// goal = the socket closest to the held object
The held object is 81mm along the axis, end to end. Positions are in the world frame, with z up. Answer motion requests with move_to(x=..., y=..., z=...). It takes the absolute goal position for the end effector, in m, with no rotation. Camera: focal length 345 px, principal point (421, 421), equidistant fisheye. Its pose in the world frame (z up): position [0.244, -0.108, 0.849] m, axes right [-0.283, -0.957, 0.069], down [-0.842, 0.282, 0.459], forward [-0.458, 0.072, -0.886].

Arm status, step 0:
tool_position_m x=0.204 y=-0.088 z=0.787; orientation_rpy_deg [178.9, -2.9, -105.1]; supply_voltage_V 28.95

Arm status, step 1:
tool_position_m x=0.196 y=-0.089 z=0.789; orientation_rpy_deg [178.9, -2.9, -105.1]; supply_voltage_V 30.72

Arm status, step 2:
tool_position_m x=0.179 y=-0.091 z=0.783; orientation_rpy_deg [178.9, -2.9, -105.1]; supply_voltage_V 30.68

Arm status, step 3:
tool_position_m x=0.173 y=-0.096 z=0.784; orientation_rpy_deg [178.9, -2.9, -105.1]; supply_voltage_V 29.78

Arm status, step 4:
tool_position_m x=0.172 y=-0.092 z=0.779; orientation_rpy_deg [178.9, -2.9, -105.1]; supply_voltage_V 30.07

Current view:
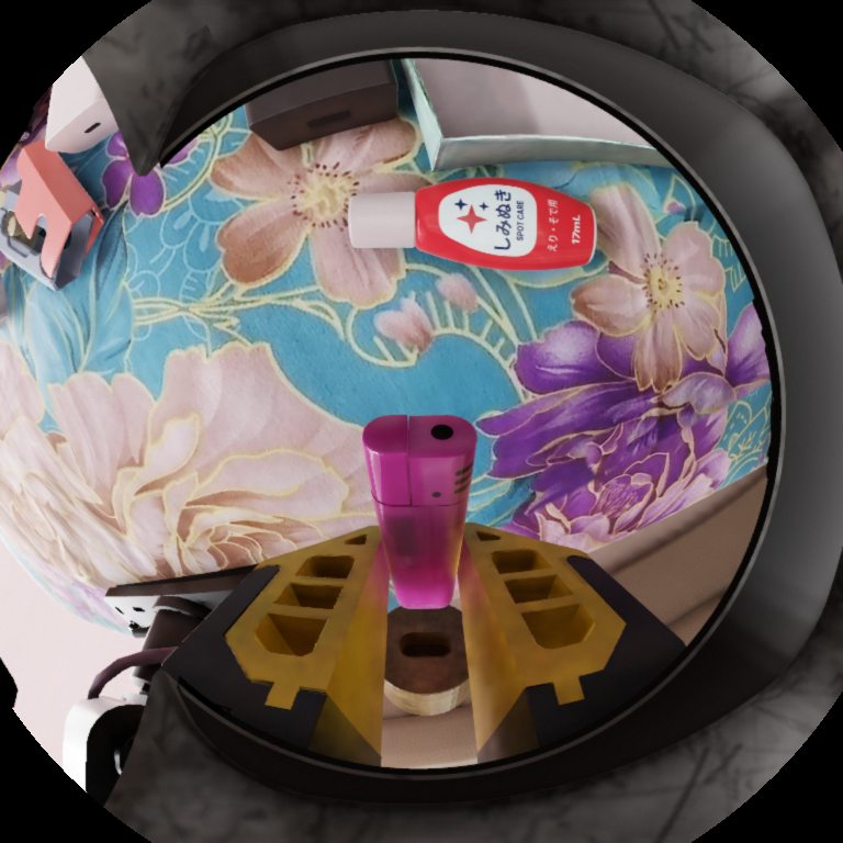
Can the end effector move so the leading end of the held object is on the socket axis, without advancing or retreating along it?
move_to(x=0.172, y=-0.091, z=0.789)
